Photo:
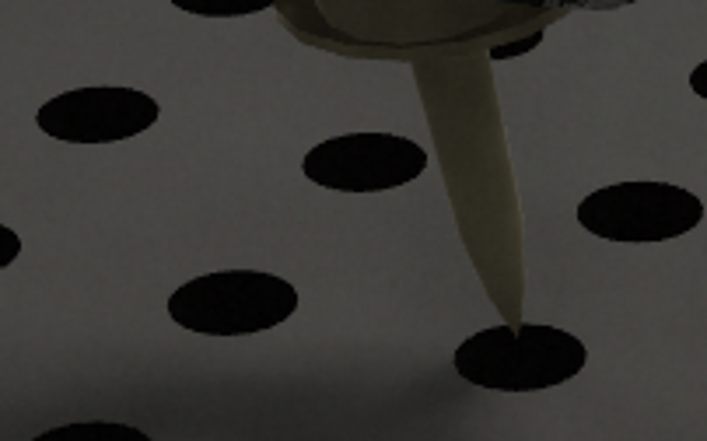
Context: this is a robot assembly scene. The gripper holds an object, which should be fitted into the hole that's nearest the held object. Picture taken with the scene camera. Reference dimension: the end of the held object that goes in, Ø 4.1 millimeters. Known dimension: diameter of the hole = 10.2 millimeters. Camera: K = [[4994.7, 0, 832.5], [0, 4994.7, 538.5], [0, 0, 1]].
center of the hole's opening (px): (520,357)
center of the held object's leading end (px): (518,339)
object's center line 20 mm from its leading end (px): (466,129)
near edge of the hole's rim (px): (521,391)
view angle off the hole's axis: 59°
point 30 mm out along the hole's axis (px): (503,6)
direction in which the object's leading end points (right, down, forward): [0.15, 0.75, 0.64]
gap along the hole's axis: 1.4 mm
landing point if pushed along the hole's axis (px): (518,354)
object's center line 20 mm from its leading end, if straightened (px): (507,107)

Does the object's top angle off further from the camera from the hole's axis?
no

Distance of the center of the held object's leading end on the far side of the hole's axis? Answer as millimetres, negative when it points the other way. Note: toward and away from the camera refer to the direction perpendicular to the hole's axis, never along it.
0.4

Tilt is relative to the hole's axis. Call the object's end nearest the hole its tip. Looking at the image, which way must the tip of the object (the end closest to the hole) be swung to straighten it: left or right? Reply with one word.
left

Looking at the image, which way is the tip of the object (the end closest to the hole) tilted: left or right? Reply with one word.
right
